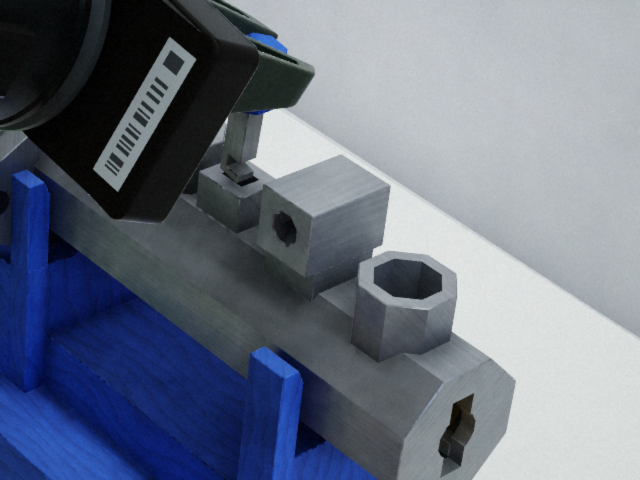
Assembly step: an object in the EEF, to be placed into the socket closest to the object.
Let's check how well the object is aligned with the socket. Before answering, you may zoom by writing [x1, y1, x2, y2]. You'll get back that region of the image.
[140, 100, 300, 260]
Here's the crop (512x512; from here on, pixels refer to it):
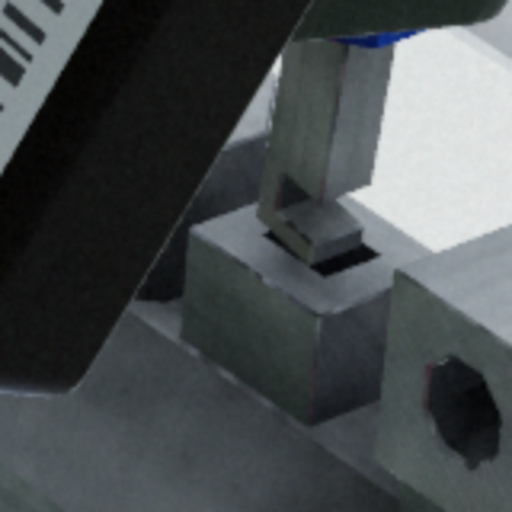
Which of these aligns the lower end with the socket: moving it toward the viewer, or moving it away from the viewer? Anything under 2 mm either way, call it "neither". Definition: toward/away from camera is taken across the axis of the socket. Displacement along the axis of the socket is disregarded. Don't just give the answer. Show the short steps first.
Lower end at (308, 232), socket at (321, 245)
Gap along the axis ≈ 3.1 mm
Pushed straight in, it lands at (305, 262)
Its miss has a component of 18.7 px toward the viewer
Scale that way ≈ 5.88 px/mm
Offset = 18.7 / 5.88 = 3.2 mm
So: away
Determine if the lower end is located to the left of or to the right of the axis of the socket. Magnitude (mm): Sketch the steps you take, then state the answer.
Lower end at (308, 232), socket at (321, 245)
Gap along the axis ≈ 3.1 mm
Pushed straight in, it lands at (305, 262)
Its miss has a component of 14.6 px to the left
Scale that way ≈ 11.38 px/mm
Offset = 14.6 / 11.38 = 1.3 mm
So: left, 1.3 mm
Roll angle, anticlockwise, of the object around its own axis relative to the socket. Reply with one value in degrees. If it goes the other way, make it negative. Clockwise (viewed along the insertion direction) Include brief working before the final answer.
Across its lower end, its midline runs from (281, 242) to (334, 222)
Matched to the socket, that would run from (281, 243) to (334, 221)
So it's rolled about 2° clockwise
So: -2
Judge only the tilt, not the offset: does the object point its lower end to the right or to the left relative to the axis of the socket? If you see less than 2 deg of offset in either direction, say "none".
left
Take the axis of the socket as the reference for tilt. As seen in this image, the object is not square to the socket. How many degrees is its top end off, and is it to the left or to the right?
3 degrees, to the right
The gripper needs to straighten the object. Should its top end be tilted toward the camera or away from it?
away
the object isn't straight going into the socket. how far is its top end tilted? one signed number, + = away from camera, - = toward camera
-7°
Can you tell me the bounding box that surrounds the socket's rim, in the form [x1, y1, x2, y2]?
[260, 212, 383, 278]
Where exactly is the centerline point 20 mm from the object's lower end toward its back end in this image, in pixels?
(338, 50)
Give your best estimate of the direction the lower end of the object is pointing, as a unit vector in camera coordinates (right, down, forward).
[-0.16, 0.76, 0.63]
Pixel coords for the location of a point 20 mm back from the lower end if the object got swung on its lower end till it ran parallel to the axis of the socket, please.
(326, 33)
